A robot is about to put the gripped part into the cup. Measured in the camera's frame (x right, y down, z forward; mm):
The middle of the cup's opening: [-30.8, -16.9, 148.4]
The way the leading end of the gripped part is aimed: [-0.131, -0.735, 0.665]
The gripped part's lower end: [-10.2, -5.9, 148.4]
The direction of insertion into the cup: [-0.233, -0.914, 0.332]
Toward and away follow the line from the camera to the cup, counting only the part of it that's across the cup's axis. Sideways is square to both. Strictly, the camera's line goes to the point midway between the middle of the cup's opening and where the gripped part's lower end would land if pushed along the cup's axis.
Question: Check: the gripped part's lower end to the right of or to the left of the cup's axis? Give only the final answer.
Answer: right
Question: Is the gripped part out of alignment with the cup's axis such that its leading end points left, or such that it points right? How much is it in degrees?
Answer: right, 6°
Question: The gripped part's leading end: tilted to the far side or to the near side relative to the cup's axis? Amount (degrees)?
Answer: far side, 22°
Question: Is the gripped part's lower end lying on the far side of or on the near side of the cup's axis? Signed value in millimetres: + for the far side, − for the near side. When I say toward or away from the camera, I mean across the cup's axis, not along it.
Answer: 3.0
